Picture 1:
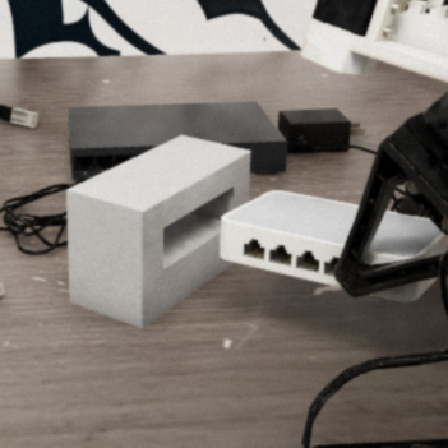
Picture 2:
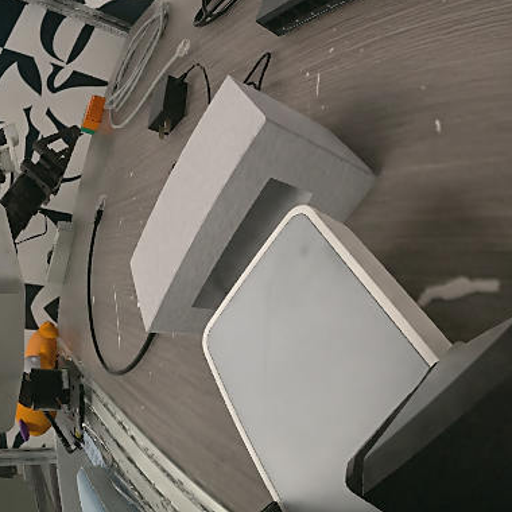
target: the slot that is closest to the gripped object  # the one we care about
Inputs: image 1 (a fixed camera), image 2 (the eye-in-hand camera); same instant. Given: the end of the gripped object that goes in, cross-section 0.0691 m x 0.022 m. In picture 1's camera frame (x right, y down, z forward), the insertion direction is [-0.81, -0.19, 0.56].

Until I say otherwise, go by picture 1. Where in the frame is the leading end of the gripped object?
[244, 221]
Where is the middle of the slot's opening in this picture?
[200, 226]
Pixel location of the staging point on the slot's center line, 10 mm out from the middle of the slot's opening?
[215, 230]
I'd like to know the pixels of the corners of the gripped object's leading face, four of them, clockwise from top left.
[218, 216], [270, 190], [268, 226], [216, 256]
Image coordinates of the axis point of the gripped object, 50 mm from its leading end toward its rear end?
[332, 240]
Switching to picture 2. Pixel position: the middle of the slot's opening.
[248, 252]
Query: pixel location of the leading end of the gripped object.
[264, 278]
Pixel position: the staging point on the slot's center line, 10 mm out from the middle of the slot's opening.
[256, 268]
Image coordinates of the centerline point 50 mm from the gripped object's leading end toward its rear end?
[329, 384]
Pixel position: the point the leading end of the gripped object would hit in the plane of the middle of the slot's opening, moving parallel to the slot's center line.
[242, 238]
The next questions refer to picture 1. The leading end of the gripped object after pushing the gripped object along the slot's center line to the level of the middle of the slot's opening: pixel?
[206, 211]
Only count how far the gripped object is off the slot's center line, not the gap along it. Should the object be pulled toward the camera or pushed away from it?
pulled
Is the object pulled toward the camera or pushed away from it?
pushed
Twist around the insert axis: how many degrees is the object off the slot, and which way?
6°, clockwise
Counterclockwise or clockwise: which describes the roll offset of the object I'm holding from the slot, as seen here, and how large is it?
Clockwise, 6°.
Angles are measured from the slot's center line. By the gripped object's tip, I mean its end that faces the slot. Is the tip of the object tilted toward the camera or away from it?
toward
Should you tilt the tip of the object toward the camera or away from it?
away
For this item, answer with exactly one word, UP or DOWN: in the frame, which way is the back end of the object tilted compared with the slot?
UP
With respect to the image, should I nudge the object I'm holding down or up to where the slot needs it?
down
